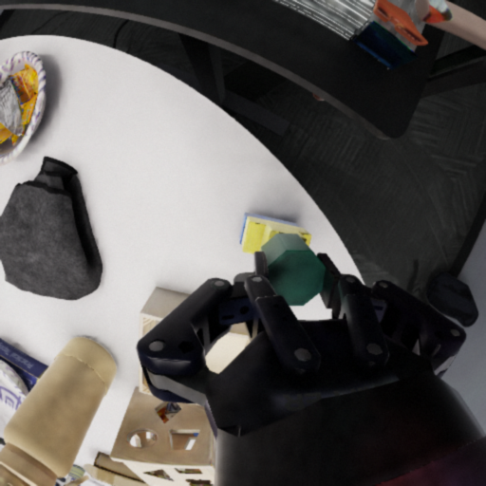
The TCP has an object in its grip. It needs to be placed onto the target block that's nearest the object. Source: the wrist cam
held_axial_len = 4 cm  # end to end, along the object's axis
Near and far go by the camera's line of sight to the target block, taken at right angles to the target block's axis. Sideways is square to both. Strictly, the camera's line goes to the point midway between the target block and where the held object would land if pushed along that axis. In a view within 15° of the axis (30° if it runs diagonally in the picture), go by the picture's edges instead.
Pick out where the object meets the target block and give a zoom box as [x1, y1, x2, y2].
[230, 200, 330, 300]
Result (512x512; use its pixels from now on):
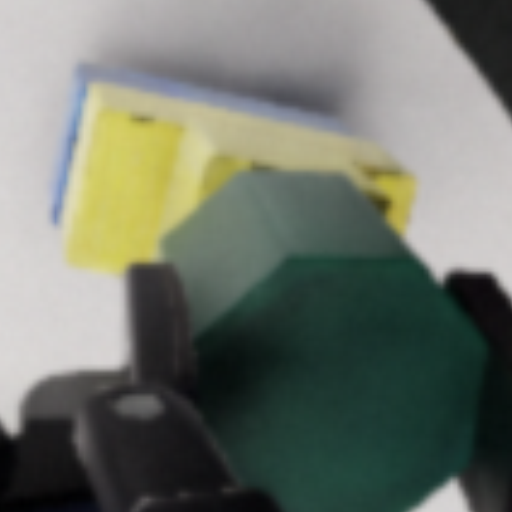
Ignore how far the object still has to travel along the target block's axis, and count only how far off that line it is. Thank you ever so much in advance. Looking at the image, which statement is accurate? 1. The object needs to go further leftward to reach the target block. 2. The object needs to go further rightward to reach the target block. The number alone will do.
2
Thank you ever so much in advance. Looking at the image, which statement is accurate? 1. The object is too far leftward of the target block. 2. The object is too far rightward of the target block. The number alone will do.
1
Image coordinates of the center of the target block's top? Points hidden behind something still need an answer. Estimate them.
(278, 266)
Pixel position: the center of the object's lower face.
(279, 293)
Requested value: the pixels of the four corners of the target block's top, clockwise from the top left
(209, 151), (396, 196), (341, 373), (159, 336)
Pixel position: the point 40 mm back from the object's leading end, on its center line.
(334, 407)
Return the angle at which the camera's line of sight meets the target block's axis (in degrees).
22°
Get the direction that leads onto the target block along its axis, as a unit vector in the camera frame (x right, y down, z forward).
[-0.04, -0.28, 0.96]
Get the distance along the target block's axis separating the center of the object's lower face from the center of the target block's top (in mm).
11 mm
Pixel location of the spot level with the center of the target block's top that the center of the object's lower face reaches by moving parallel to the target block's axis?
(265, 269)
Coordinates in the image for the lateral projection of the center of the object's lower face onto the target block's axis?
(292, 290)
